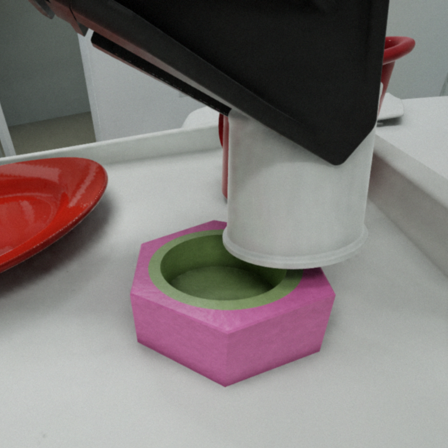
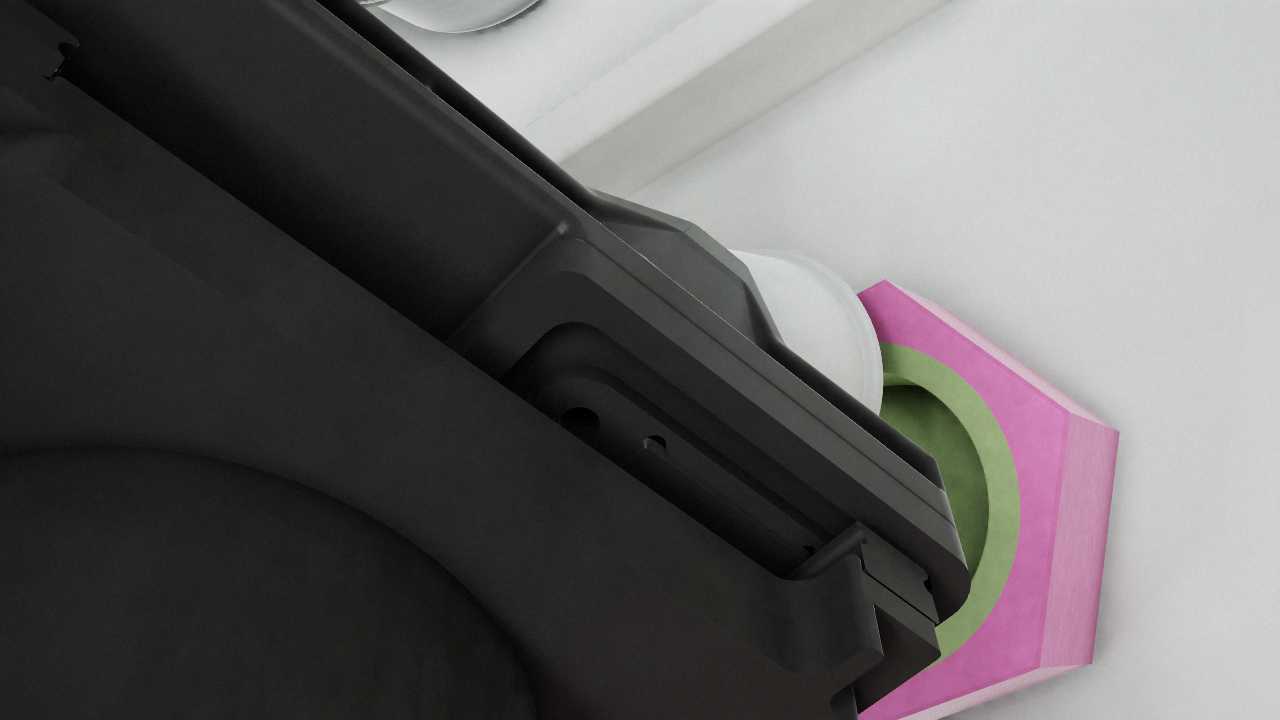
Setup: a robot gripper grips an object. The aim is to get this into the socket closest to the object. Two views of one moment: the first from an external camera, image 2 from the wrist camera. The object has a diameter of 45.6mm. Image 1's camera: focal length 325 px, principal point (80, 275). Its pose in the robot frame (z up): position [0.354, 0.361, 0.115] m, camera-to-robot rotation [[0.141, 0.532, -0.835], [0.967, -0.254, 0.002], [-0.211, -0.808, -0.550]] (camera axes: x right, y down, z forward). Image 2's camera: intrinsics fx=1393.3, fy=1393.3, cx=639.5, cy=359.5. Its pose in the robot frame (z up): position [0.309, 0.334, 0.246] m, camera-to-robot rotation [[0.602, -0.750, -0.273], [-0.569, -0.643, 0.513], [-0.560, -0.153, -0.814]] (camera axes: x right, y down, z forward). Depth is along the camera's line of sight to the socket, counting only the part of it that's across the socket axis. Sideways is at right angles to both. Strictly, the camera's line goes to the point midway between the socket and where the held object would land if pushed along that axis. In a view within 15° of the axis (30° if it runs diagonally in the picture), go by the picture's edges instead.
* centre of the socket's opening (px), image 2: (852, 509)
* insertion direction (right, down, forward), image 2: [0.56, 0.15, 0.81]
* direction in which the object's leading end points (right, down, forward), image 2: [0.57, 0.08, 0.82]
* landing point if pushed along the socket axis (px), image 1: (285, 254)
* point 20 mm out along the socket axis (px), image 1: (220, 218)
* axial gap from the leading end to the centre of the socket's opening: 8.0 mm
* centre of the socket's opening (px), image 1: (219, 263)
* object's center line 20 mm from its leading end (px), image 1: (291, 186)
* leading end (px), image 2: (761, 384)
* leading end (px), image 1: (288, 236)
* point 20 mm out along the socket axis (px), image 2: (796, 500)
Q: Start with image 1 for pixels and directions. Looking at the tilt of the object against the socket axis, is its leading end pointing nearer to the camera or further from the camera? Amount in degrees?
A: 1.4° nearer
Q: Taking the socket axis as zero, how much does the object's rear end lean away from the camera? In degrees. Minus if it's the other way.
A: 1.4
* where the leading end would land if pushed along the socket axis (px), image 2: (783, 390)
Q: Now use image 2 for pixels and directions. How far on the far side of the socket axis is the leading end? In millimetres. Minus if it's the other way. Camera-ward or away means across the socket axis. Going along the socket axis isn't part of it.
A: 17.7
